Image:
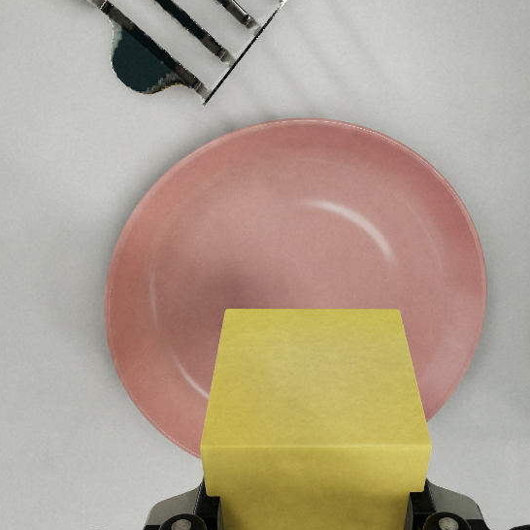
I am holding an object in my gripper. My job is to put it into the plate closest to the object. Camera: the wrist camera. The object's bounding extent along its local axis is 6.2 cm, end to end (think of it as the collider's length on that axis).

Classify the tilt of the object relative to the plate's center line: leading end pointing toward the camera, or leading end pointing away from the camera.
toward

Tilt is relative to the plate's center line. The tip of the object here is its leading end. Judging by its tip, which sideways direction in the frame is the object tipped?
Right

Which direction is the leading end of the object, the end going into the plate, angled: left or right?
right

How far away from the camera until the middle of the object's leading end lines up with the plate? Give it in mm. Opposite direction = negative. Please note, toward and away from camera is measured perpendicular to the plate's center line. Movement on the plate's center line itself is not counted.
16

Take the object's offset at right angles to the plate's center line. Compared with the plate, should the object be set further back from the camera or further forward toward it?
Further back
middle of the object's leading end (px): (311, 371)
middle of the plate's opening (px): (305, 319)
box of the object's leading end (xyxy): [225, 307, 399, 427]
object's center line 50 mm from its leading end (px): (314, 483)
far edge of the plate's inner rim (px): (357, 462)
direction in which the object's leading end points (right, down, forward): [-0.03, -0.57, 0.82]
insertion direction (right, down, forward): [-0.17, -0.35, 0.92]
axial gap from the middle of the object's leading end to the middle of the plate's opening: 82 mm
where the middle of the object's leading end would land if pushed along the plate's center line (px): (286, 296)
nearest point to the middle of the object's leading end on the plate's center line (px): (337, 400)
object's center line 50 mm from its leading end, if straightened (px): (338, 451)
